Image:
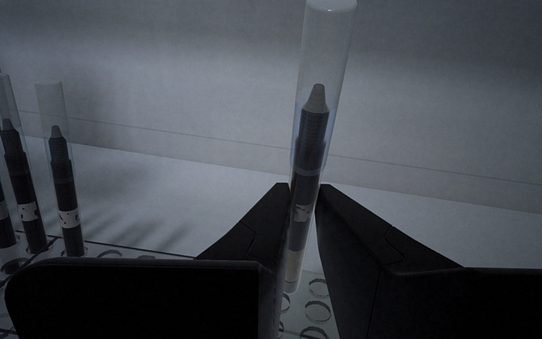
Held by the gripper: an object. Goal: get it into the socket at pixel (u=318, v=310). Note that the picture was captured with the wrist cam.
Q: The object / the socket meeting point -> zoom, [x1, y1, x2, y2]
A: [200, 189, 350, 339]
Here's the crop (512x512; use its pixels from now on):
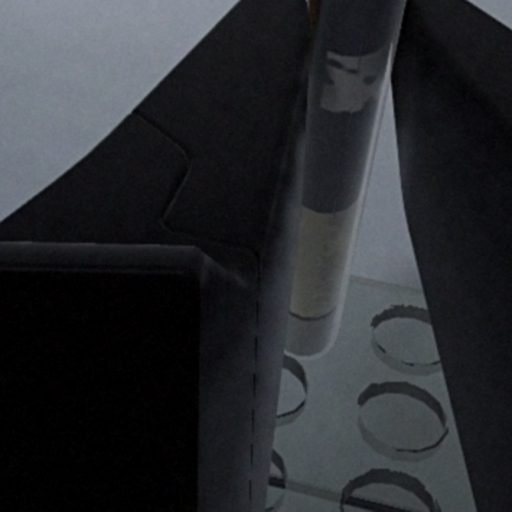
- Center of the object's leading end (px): (303, 326)
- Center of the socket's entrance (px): (402, 415)
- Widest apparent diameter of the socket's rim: 89 px
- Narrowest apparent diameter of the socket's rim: 65 px
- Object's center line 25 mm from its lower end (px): (316, 244)
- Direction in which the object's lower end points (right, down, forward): [-0.02, 0.66, 0.75]
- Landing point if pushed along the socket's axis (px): (300, 356)
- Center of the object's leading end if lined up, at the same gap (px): (407, 384)
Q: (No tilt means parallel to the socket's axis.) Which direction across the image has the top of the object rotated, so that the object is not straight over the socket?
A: Right
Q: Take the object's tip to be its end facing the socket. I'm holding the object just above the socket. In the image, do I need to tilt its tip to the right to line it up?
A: Yes
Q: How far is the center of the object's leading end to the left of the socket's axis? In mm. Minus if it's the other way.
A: 14.9
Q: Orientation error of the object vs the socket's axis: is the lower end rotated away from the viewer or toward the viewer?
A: Away
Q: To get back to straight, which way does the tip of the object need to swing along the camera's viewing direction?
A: Toward the camera
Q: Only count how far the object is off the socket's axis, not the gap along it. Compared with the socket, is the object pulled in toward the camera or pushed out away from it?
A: Pushed out
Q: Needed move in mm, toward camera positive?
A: 7.0 mm
